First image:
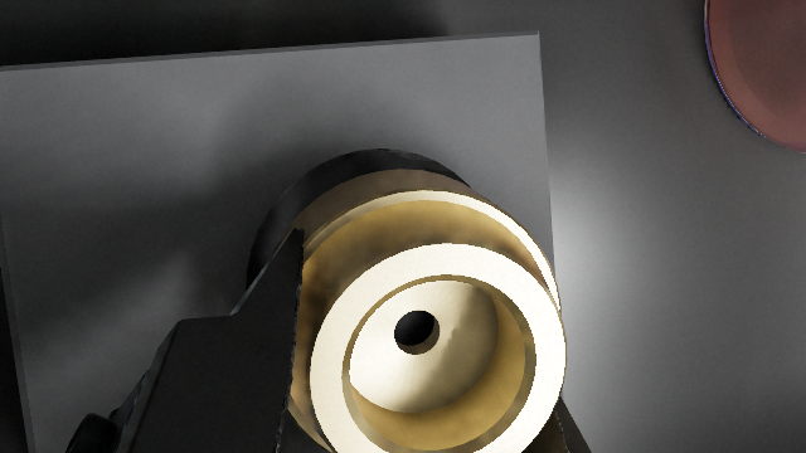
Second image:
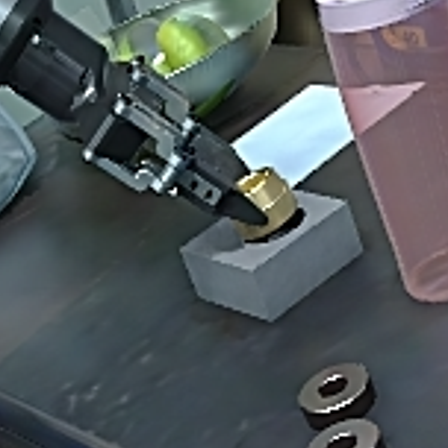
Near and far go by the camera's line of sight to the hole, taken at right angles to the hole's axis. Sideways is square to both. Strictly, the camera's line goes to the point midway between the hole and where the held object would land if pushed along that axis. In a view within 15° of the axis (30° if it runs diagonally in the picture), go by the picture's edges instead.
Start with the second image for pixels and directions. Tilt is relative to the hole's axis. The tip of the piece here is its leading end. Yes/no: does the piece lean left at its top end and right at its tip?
yes
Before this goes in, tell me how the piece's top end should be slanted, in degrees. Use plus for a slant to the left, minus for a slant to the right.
-9°
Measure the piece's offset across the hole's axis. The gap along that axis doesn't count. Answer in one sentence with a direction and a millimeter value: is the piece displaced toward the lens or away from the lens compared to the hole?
It is displaced 2 mm toward the lens.
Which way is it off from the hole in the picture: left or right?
Left
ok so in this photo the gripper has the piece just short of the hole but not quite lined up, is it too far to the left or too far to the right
too far to the left
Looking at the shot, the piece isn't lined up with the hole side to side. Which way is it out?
Left
